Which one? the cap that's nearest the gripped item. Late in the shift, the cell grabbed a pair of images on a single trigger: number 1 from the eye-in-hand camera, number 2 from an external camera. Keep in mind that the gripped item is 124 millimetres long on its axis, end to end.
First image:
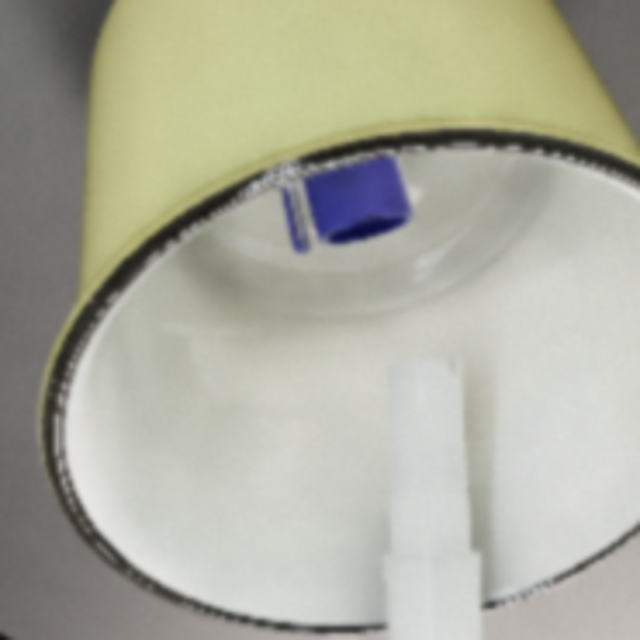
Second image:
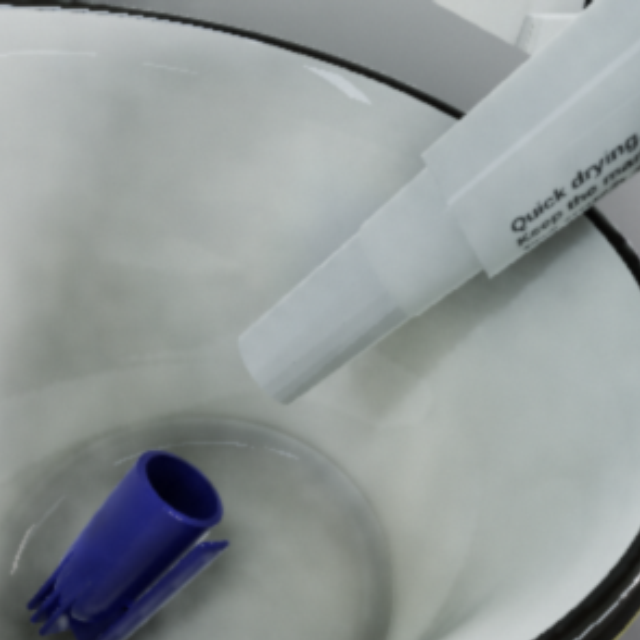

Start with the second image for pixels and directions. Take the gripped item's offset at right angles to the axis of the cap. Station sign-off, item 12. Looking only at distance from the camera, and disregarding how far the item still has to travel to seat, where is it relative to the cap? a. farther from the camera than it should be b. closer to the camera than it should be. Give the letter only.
a

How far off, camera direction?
2.4 mm too far from the camera.

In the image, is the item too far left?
Yes

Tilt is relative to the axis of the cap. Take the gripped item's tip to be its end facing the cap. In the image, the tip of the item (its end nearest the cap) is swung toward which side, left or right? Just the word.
left

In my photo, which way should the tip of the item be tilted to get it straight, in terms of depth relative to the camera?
Toward the camera
